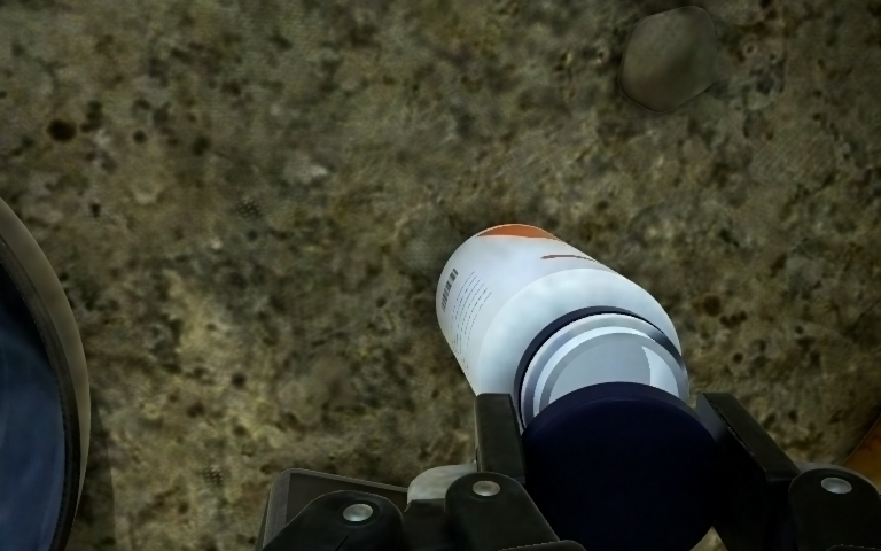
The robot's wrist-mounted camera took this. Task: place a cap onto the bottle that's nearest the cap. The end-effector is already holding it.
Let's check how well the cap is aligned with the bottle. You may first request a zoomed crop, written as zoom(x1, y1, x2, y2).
zoom(380, 171, 760, 551)
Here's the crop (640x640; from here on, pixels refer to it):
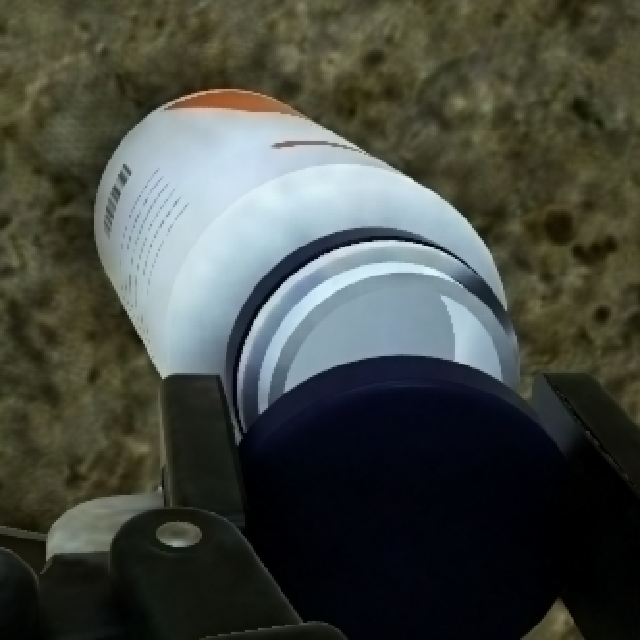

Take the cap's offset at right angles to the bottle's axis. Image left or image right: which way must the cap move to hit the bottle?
Image right

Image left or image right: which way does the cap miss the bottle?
Image left

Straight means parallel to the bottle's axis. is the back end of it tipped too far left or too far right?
left

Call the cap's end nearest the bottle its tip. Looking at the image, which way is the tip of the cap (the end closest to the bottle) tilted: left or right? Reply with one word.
right

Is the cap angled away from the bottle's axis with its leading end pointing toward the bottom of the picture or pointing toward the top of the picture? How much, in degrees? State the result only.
up, 8°

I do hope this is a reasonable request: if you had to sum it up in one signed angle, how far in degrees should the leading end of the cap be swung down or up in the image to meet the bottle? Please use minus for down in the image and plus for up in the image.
-8°

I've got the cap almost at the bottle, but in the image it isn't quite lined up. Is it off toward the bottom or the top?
bottom

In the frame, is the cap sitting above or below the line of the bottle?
Below

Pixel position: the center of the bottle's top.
[393, 397]

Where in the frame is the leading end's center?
[391, 508]

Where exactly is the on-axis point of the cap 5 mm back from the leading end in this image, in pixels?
[399, 535]

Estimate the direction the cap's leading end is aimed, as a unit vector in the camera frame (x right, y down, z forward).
[0.00, -0.34, 0.94]

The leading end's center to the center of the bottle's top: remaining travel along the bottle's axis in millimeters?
22.7 mm

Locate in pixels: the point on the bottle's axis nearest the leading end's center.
[463, 470]

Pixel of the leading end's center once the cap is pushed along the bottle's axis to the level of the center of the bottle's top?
[330, 430]

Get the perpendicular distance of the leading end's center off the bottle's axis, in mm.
9.2 mm
